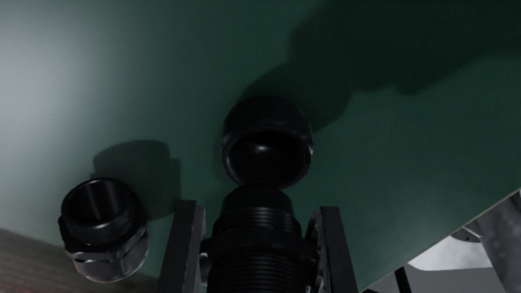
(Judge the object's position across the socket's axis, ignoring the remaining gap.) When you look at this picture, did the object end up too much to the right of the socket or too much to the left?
left
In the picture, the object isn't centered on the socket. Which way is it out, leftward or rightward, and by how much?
Leftward, 4.1 mm
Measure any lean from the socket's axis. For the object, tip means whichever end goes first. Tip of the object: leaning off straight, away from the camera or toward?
Toward
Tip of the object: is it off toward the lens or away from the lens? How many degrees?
Toward the lens, 7°
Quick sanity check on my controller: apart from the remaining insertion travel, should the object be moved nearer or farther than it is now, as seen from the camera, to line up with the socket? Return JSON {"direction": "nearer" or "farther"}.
{"direction": "nearer"}
